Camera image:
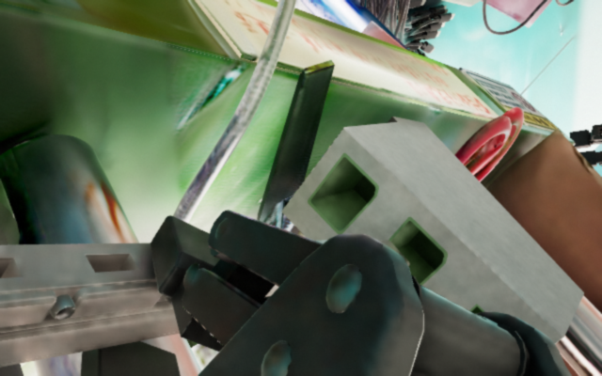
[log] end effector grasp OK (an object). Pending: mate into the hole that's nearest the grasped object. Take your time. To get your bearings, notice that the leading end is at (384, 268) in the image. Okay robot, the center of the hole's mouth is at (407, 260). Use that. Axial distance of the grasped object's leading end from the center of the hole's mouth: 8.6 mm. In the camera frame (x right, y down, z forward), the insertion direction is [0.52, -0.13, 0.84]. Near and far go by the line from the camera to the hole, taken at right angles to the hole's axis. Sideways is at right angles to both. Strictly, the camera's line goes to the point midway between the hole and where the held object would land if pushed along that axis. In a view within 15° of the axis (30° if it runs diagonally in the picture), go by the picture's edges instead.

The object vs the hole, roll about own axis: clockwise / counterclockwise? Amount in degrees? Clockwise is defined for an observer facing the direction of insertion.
1° counterclockwise
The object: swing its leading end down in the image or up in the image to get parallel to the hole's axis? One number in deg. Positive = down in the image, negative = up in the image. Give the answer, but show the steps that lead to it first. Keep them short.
Leading end at (384, 268)
50 mm back along its center line: (305, 277)
If it were straight, that would be at (311, 311)
The difference has a component of 32.8 px up in the image
At about 3.6 px/mm, that's 32.8 / 3.6 = 9.1 mm
Its tail end leans asin(9.1 / 50) = 10° that way, so its leading end points down in the image
Answer: -10
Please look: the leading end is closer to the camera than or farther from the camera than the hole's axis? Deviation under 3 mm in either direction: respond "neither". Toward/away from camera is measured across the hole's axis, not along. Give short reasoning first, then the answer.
Leading end at (384, 268), hole at (407, 260)
Gap along the axis ≈ 8.6 mm
Pushed straight in, it lands at (394, 263)
Its miss has a component of 12.7 px farther from the camera
Scale that way ≈ 2.49 px/mm
Offset = 12.7 / 2.49 = 5.1 mm
Answer: farther
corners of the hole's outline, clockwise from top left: (409, 219), (447, 257), (405, 300), (370, 264)
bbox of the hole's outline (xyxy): [370, 219, 447, 300]
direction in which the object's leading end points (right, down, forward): [0.56, 0.06, 0.83]
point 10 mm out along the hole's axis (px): (396, 267)
